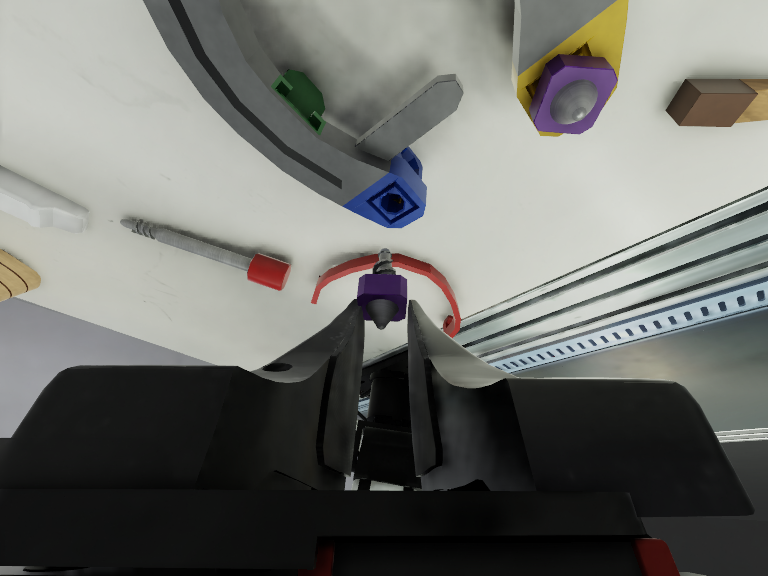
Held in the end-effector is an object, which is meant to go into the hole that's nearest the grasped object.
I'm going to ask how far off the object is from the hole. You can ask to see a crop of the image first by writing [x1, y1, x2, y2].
[350, 180, 490, 320]
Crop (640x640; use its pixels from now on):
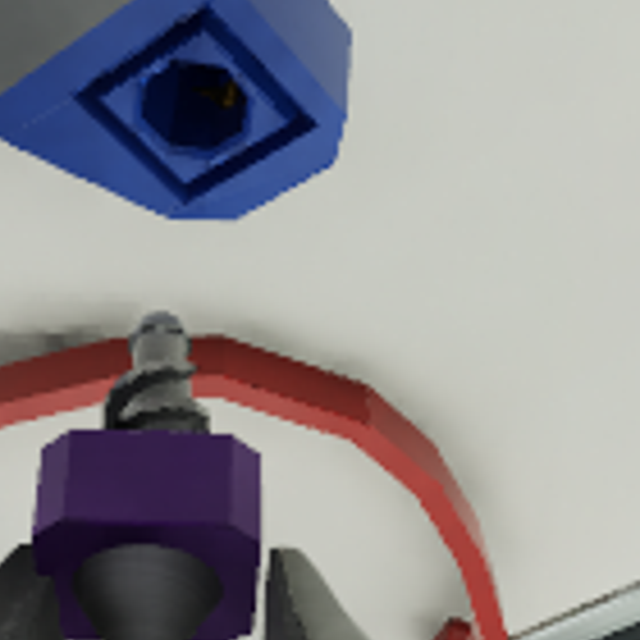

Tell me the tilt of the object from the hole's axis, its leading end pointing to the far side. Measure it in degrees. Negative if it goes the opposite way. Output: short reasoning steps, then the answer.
Leading end at [160, 326]
30 mm back along its center line: [148, 552]
If it were straight, that would be at [125, 552]
The difference has a component of 2.5 px to the near side
At about 5.84 px/mm, that's 2.5 / 5.84 = 0.4 mm
Its tail end leans asin(0.4 / 30) = 1° that way, so its leading end points to the far side
Final answer: +1

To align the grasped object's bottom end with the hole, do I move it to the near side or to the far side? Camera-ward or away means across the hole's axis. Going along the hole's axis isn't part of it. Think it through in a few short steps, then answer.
Leading end at [160, 326], hole at [193, 111]
Gap along the axis ≈ 25.2 mm
Pushed straight in, it lands at [185, 173]
Its miss has a component of 62.8 px to the far side
Scale that way ≈ 6.78 px/mm
Offset = 62.8 / 6.78 = 9.3 mm
Final answer: Near side

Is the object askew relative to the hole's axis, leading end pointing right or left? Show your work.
Leading end at [160, 326]
30 mm back along its center line: [148, 552]
If it were straight, that would be at [125, 552]
The difference has a component of 23.2 px right
At about 10.37 px/mm, that's 23.2 / 10.37 = 2.2 mm
Its tail end leans asin(2.2 / 30) = 4° that way, so its leading end points left
Final answer: Left
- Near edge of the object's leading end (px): [164, 306]
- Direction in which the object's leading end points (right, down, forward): [0.04, -0.79, 0.61]
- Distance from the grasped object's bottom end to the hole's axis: 9.3 mm
